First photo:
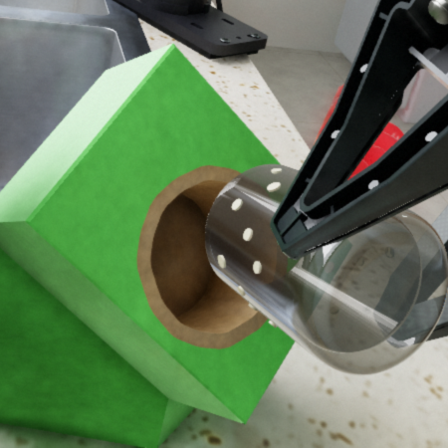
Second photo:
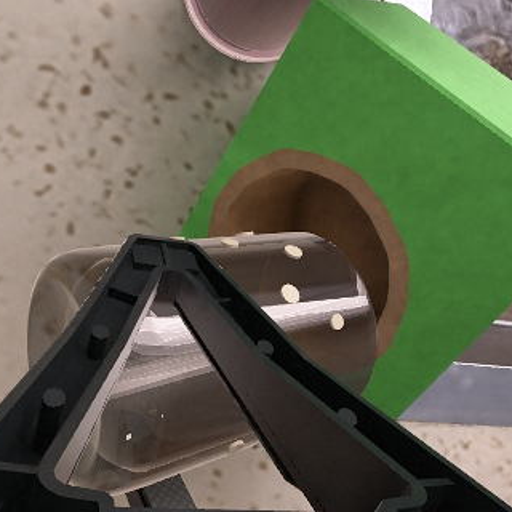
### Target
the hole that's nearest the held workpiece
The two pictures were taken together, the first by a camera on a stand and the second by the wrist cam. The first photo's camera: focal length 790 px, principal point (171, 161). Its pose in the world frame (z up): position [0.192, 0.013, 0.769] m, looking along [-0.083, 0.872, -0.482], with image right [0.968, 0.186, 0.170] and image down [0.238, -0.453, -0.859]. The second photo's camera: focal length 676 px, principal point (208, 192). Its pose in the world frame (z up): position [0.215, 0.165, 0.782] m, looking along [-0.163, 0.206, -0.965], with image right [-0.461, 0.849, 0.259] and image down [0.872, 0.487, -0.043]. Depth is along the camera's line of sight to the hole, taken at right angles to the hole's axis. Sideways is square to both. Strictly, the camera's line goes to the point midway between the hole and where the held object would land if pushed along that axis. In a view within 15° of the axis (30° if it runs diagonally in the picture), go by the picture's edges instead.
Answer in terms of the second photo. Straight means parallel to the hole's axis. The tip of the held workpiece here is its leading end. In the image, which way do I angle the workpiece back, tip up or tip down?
Tip up
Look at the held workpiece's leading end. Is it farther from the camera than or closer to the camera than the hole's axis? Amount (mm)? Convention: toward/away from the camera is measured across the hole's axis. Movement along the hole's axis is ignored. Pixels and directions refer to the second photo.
3 mm closer
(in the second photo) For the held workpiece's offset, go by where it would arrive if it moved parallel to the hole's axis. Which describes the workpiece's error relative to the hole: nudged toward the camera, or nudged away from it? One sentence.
It's nudged toward the camera.
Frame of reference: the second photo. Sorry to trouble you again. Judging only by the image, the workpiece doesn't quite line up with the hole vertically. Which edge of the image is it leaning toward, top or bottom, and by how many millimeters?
Bottom, 14 mm
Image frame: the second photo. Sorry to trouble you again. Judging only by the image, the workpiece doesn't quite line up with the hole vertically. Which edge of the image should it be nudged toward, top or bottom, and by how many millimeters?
Top, 14 mm
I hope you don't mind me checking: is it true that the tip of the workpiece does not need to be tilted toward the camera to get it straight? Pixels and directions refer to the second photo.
Yes
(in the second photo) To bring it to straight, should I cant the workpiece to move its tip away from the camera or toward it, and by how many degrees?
Tip away from the camera, 13°
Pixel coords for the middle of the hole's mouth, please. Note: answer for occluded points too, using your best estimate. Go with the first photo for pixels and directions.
(217, 256)
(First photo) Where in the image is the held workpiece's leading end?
(261, 227)
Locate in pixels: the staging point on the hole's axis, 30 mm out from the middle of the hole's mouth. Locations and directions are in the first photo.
(274, 258)
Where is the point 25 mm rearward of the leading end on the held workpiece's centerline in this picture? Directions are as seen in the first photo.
(304, 251)
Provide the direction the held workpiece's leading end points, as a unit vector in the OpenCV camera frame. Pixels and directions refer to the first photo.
[-0.41, -0.21, 0.89]
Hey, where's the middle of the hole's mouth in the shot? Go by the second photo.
(297, 265)
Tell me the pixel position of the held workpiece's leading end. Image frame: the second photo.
(312, 321)
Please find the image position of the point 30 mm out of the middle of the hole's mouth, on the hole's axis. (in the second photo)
(227, 297)
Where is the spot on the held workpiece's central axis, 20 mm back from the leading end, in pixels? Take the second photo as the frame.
(245, 335)
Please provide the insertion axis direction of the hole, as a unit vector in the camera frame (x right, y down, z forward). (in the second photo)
[0.62, -0.16, 0.76]
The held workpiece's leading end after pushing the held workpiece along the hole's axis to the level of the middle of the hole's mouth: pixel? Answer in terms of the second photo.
(333, 308)
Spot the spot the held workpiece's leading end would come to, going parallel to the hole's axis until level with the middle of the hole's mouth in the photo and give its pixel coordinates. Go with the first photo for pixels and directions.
(242, 227)
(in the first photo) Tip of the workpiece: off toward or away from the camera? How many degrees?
Away, 5°
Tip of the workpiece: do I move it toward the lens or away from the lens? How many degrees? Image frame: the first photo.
Toward the lens, 5°
